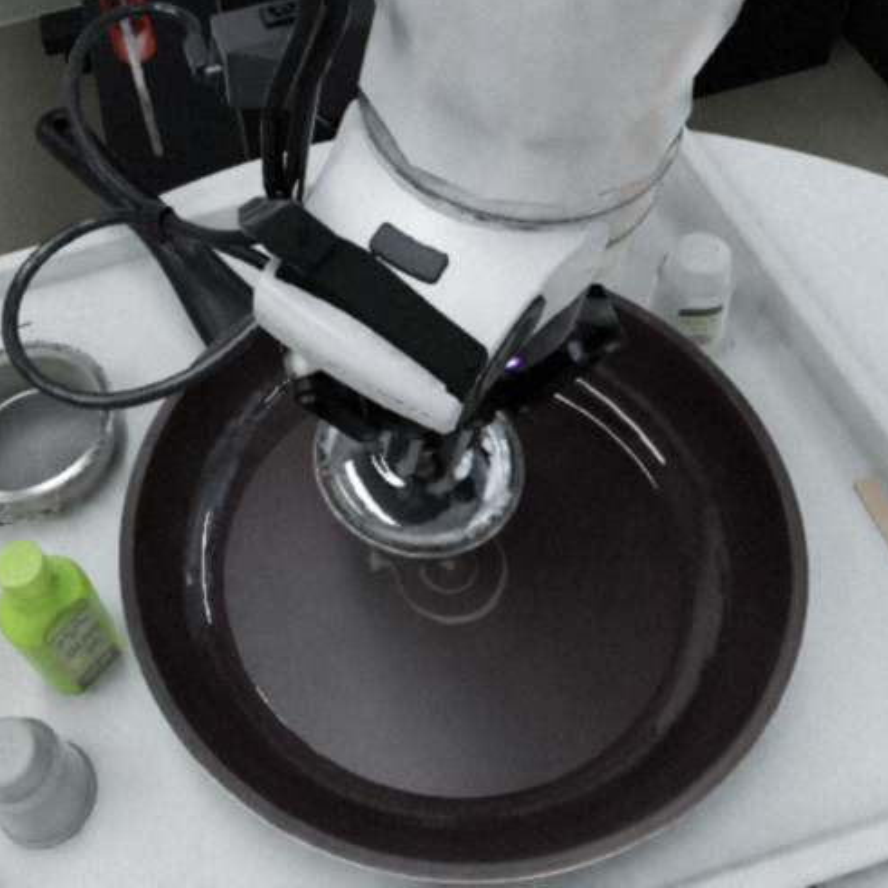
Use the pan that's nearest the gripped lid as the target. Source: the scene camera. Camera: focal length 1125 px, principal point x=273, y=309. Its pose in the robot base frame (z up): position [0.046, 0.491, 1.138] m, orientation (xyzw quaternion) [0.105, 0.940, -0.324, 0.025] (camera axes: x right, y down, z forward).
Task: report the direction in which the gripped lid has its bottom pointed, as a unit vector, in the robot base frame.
[0.11, -0.07, -0.99]
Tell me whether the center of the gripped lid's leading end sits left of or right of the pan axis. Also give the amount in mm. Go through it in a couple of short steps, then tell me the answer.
Bottom at x=418, y=459, pan at x=446, y=511
Gap along the axis ≈ 31.4 mm
Pushed straight in, it lands at x=418, y=493
Its miss has a component of 27.2 px left
Scale that way ≈ 2.15 px/mm
Offset = 27.2 / 2.15 = 12.7 mm
Answer: 12.7 mm left
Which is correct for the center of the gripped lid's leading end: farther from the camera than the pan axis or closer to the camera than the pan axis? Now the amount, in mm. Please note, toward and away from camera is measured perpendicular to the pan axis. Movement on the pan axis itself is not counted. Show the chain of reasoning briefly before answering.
Bottom at x=418, y=459, pan at x=446, y=511
Gap along the axis ≈ 31.4 mm
Pushed straight in, it lands at x=418, y=493
Its miss has a component of 17.6 px farther from the camera
Scale that way ≈ 1.92 px/mm
Offset = 17.6 / 1.92 = 9.2 mm
Answer: 9.2 mm farther
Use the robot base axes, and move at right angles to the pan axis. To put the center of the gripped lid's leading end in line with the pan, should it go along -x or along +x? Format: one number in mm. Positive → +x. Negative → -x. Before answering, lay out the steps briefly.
Move right ≈ 12.6 mm, along [-0.97, 0.26, 0.00]
Move farther from the camera ≈ -9.2 mm, along [-0.26, -0.97, 0.00]
x: 12.6 × -0.97 + -9.2 × -0.26 = -9.8 mm
Answer: -9.8
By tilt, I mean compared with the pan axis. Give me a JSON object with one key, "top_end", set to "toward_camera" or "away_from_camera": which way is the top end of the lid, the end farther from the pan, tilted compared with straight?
{"top_end": "toward_camera"}
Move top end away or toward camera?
away
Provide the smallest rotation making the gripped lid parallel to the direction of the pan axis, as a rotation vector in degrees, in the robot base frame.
[4, 7, 0]
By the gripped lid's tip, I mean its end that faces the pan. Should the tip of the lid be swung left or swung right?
It should be swung right.
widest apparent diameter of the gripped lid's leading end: 214 px
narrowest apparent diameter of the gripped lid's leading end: 186 px
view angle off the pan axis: 27°
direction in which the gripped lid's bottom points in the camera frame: [-0.01, 0.57, 0.82]
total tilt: 8°
